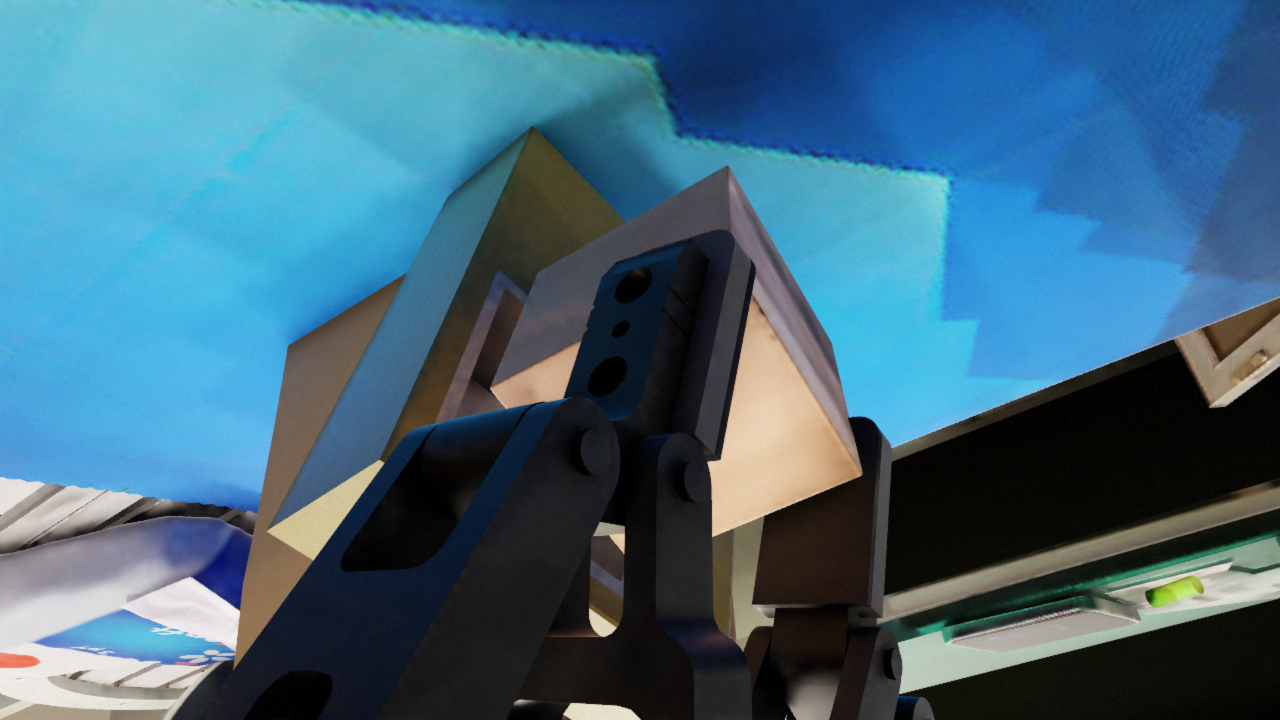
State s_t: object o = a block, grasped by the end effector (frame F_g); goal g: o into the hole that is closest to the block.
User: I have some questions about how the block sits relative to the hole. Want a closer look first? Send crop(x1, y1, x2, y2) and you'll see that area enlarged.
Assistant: crop(270, 30, 960, 720)
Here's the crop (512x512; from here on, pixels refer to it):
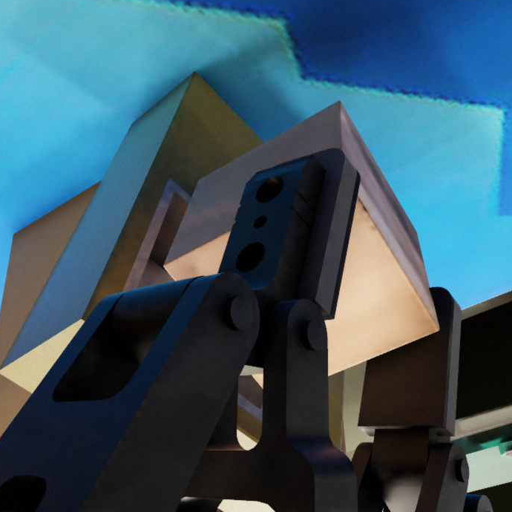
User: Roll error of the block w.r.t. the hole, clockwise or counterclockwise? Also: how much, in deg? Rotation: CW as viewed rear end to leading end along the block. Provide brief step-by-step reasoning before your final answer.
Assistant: Across its leading end, its midline runs from (182, 217) to (277, 342)
Matched to the hole, that would run from (180, 224) to (278, 335)
So it's rolled about 7° clockwise
Final answer: Clockwise, 7°
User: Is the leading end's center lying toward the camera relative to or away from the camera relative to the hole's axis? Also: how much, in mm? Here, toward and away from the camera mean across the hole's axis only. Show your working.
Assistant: Leading end at (232, 283), hole at (216, 296)
Gap along the axis ≈ 12.7 mm
Pushed straight in, it lands at (201, 300)
Its miss has a component of 14.8 px toward the camera
Scale that way ≈ 2.07 px/mm
Offset = 14.8 / 2.07 = 7.1 mm
Final answer: Toward, 7.1 mm
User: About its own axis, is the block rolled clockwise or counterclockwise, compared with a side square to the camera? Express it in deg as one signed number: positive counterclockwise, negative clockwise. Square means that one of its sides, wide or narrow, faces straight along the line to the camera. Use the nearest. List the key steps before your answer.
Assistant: Across its leading end, its midline runs from (182, 217) to (277, 342)
Square to the camera, that would run from (195, 206) to (270, 360)
So it's rolled about 26° counterclockwise
Final answer: 26
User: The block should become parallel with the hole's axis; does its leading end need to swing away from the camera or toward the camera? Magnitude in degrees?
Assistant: Away, 12°
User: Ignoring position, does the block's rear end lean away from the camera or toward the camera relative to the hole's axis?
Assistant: Away
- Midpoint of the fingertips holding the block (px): (368, 254)
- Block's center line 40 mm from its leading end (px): (357, 221)
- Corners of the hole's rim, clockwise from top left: (174, 190), (280, 285), (260, 409), (128, 310)
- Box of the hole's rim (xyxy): [128, 190, 280, 409]
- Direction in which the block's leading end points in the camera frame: [-0.84, 0.42, 0.33]
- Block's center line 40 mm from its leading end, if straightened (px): (345, 219)
